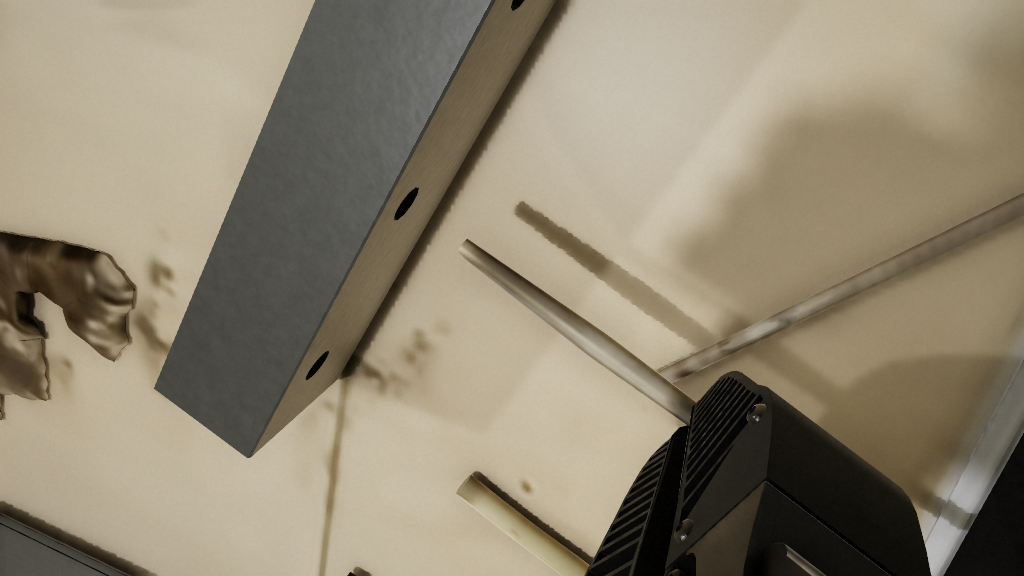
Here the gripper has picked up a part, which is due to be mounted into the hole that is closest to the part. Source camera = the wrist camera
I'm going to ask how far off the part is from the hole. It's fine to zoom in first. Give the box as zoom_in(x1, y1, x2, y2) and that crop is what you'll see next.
zoom_in(330, 120, 590, 380)
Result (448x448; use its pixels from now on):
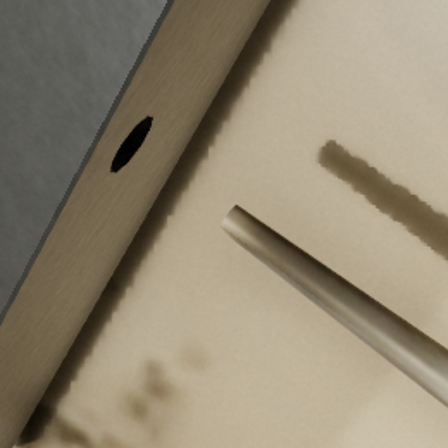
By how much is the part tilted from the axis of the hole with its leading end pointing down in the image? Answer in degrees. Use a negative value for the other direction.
-1
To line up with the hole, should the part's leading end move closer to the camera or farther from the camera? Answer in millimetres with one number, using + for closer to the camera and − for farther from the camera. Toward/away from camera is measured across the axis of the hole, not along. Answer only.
+2.2
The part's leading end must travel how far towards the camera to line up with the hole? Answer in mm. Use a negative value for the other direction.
+2.2
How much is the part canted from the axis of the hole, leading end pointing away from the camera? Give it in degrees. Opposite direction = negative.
0
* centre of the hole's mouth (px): (131, 144)
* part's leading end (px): (228, 216)
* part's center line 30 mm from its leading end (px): (417, 355)
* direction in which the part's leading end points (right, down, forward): [-0.81, -0.59, 0.06]
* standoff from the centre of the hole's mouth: 15.1 mm
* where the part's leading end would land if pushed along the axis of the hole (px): (133, 149)
